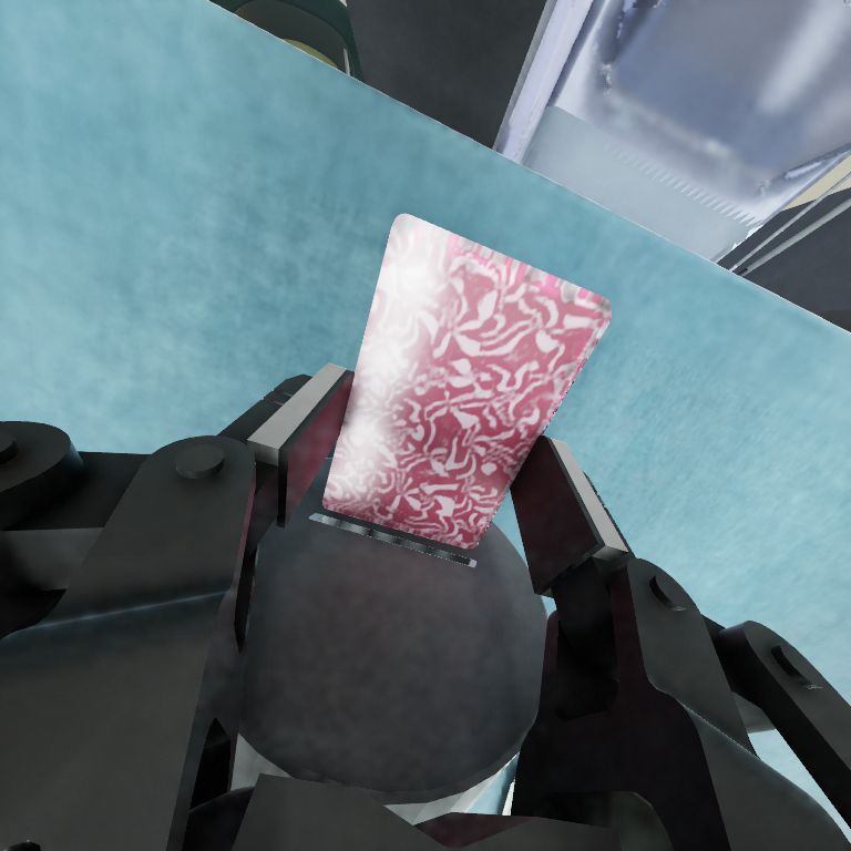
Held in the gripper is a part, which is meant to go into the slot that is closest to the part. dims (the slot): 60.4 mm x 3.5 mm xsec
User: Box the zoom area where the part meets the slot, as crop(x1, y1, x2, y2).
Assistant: crop(180, 160, 680, 660)
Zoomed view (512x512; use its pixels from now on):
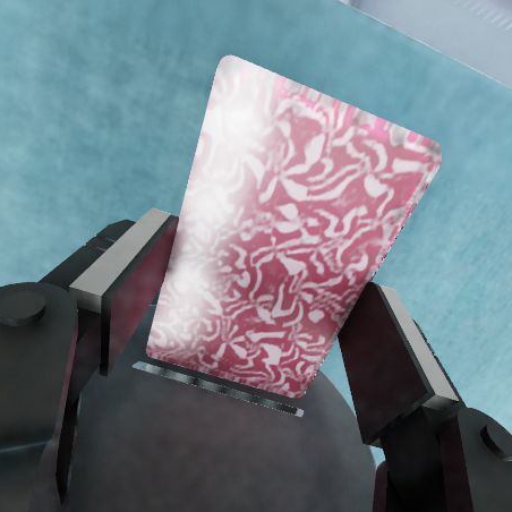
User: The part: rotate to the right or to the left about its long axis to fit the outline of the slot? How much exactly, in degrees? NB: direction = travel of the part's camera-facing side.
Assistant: 0 degrees
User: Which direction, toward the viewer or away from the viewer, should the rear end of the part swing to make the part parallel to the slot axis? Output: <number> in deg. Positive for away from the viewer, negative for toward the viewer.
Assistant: +4
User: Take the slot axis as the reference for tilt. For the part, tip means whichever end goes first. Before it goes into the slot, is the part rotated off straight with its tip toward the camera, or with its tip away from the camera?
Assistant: It's rotated with its tip away from the camera.
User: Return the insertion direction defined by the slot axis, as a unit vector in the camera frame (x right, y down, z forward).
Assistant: [-0.35, 0.89, 0.30]
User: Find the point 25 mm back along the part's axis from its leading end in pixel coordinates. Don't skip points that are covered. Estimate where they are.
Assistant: (250, 323)
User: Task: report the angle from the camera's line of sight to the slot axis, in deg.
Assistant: 49 degrees
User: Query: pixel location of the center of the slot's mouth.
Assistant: (222, 389)
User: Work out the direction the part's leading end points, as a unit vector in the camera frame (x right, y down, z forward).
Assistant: [-0.35, 0.87, 0.36]
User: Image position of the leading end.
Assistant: (226, 379)
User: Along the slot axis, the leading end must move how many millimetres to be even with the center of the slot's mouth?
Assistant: 5 mm
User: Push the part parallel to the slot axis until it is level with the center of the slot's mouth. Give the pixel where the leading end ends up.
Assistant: (221, 389)
